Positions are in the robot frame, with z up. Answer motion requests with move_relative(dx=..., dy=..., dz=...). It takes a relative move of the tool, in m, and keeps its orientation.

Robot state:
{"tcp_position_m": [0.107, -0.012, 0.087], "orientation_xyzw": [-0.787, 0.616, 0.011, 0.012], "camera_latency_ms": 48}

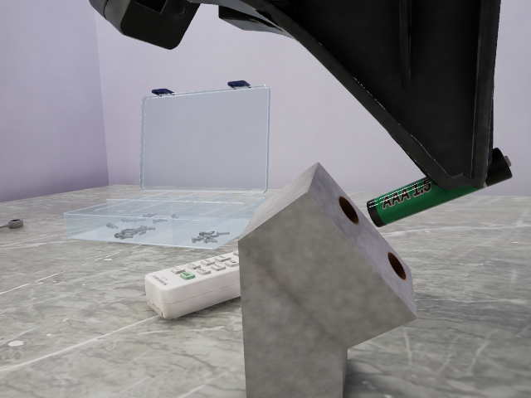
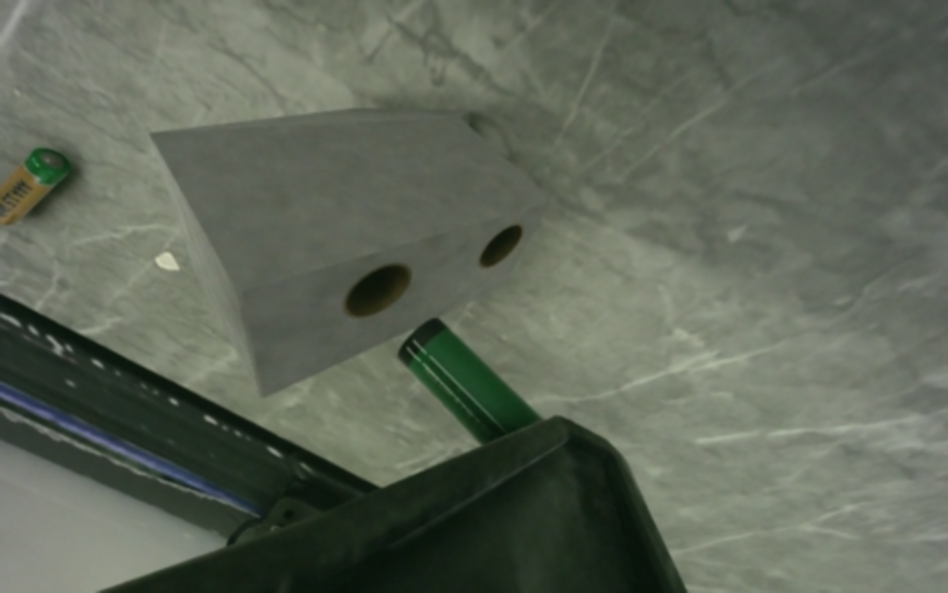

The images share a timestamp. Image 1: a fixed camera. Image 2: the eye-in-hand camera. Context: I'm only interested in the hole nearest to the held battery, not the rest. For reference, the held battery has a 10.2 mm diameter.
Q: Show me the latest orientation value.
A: [-0.787, 0.616, 0.011, 0.012]
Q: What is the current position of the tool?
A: [0.107, -0.012, 0.087]
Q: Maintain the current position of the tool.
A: move_relative(dx=0.000, dy=0.000, dz=0.000)
